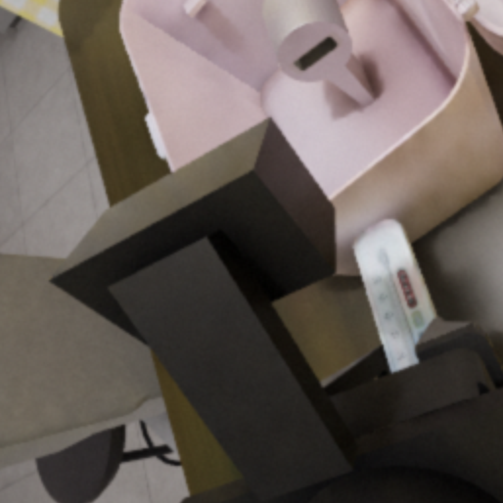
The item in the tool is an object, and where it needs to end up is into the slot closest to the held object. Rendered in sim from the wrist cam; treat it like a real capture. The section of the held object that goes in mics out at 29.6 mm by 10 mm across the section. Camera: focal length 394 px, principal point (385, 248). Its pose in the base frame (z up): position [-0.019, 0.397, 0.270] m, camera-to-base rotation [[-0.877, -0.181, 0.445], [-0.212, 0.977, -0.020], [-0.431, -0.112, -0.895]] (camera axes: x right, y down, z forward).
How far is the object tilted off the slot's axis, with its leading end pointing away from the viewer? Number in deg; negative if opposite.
10
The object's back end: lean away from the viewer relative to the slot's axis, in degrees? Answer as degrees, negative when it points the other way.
-10
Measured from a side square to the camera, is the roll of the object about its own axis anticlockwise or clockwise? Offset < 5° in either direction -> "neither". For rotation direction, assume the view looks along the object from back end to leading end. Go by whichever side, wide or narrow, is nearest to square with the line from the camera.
anticlockwise
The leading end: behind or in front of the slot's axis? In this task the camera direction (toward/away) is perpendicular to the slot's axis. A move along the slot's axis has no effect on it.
behind
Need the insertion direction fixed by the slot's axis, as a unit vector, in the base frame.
[0.56, -0.83, 0.00]
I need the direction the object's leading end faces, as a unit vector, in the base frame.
[0.60, -0.78, -0.17]
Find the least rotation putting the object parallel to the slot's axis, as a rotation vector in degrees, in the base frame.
[-8, -5, -4]
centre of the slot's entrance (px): (315, 54)
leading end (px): (375, 227)
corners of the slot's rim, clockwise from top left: (292, 63), (329, 35), (339, 45), (302, 71)
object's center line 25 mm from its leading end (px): (388, 266)
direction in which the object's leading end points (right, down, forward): [-0.29, -0.85, 0.43]
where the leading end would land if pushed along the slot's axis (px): (317, 57)
